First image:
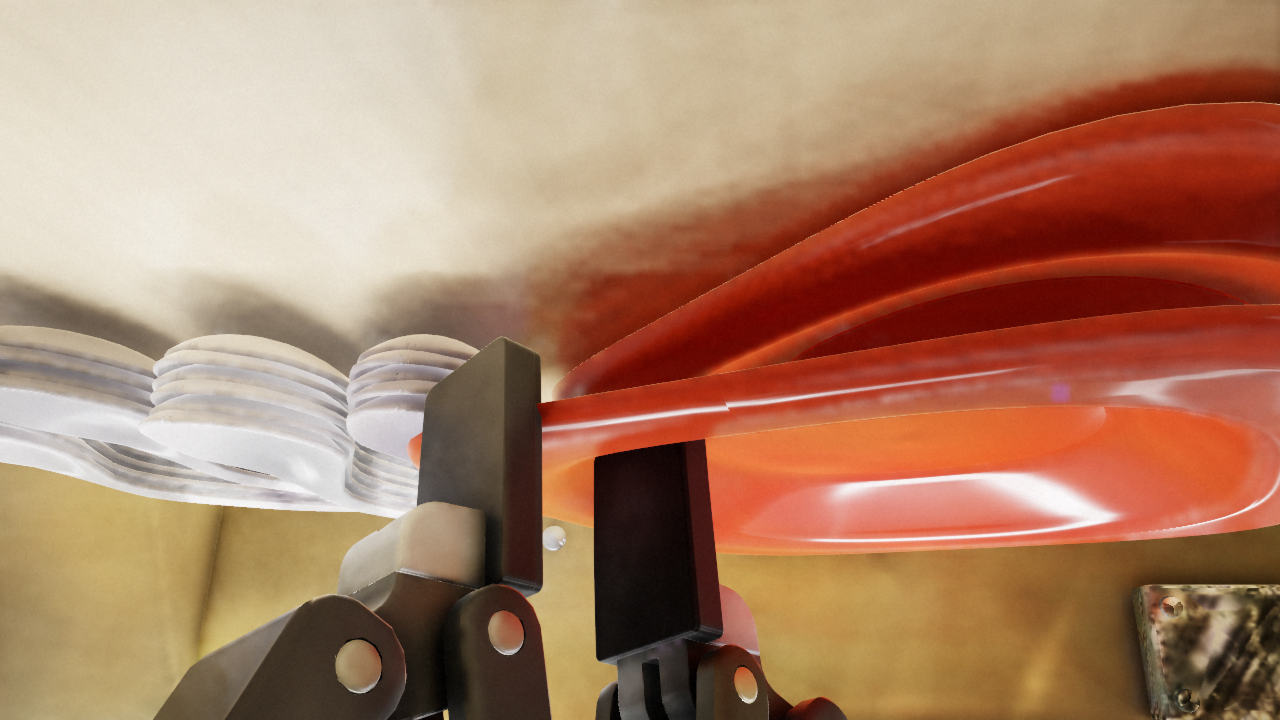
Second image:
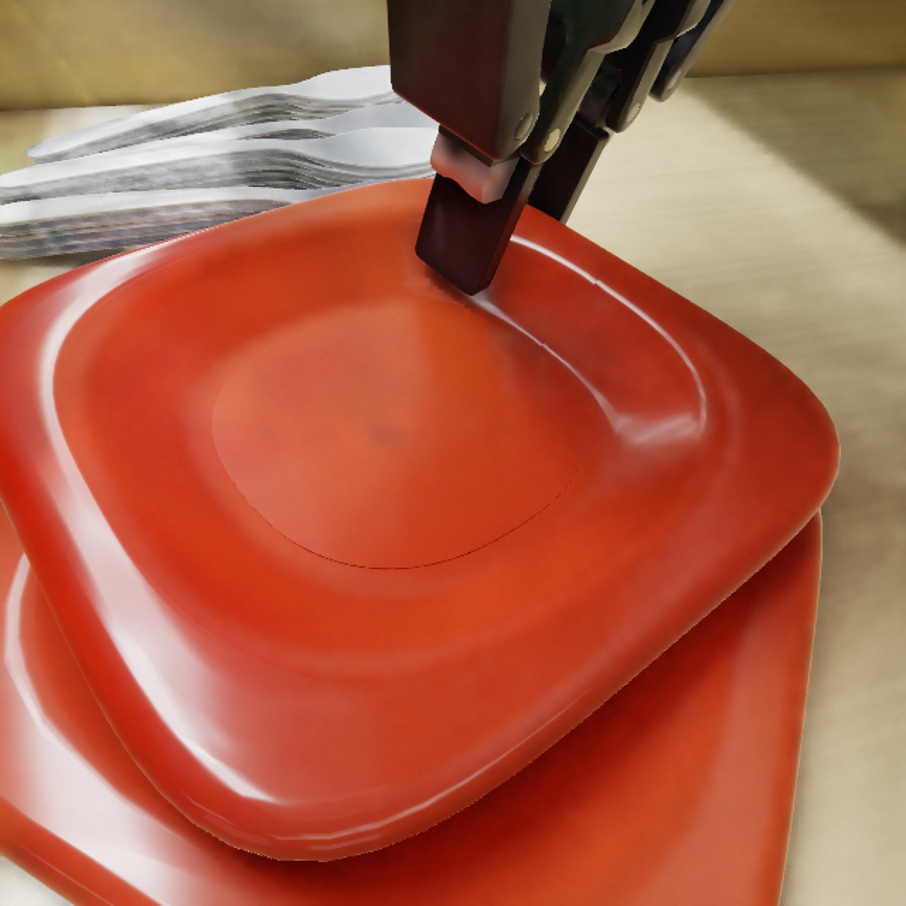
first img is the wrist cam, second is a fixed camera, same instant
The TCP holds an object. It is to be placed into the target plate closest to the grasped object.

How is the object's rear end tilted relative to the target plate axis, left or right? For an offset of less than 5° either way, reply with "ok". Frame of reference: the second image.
ok

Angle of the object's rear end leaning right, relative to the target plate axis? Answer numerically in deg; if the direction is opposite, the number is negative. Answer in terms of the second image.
0

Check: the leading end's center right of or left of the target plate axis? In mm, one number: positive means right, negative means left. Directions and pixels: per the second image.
-3.3

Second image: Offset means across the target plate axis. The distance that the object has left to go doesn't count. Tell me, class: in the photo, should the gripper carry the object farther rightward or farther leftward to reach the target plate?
It should carry it farther rightward.

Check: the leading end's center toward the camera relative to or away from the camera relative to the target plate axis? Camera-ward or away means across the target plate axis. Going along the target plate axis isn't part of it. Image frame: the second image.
Away

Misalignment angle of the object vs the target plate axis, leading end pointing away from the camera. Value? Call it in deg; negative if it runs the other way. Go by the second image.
0
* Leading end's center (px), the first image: (885, 426)
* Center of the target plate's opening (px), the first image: (1014, 409)
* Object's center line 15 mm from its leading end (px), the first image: (891, 501)
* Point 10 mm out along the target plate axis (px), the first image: (1020, 458)
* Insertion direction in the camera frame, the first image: [0.02, -0.94, 0.33]
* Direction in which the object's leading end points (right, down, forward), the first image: [0.02, -0.94, 0.33]
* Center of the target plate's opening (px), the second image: (413, 519)
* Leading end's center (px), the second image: (400, 417)
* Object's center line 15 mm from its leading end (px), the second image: (401, 365)
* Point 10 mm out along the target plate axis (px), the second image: (414, 487)
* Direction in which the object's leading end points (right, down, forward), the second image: [-0.06, 0.69, 0.72]
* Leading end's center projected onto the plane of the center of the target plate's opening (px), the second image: (400, 429)
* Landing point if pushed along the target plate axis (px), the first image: (884, 408)
